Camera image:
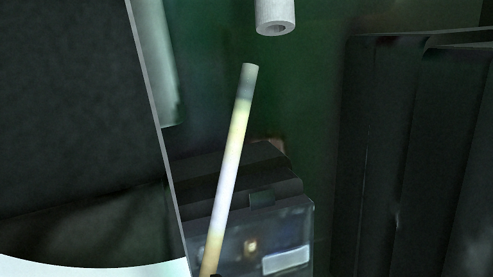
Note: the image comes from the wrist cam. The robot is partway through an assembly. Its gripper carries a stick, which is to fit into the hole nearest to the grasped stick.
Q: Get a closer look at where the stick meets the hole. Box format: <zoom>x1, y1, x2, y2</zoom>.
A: <zoom>130, 0, 320, 190</zoom>
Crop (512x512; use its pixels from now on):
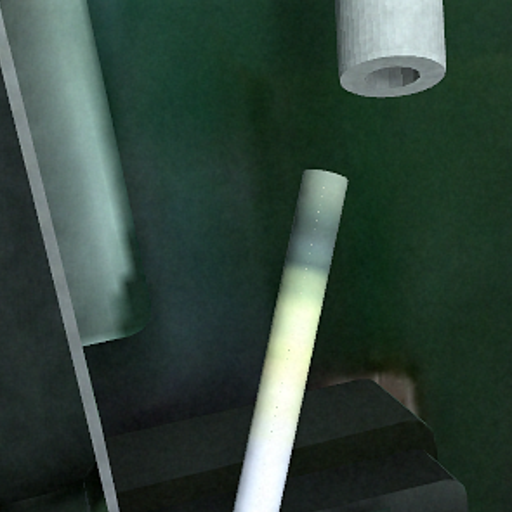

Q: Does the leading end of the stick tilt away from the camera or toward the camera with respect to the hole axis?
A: Toward

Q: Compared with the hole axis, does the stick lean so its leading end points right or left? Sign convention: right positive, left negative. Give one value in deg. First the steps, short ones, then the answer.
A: Leading end at [325, 175]
30 mm back along its center line: [268, 451]
If it were straight, that would be at [339, 459]
The difference has a component of 71.7 px left
At about 9.42 px/mm, that's 71.7 / 9.42 = 7.6 mm
Its tail end leans asin(7.6 / 30) = 15° that way, so its leading end points right
So: 15

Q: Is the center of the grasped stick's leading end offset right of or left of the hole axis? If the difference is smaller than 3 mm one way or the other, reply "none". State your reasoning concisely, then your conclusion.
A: Leading end at [325, 175], hole at [392, 77]
Gap along the axis ≈ 8.8 mm
Pushed straight in, it lands at [321, 93]
Its miss has a component of 71.1 px left
Scale that way ≈ 9.66 px/mm
Offset = 71.1 / 9.66 = 7.4 mm
So: Left

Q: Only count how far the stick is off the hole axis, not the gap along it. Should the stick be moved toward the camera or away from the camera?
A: toward the camera

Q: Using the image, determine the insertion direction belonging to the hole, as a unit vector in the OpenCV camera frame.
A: [-0.05, -1.00, 0.03]

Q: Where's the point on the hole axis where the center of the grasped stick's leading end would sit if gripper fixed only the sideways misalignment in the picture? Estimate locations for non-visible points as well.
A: [396, 163]
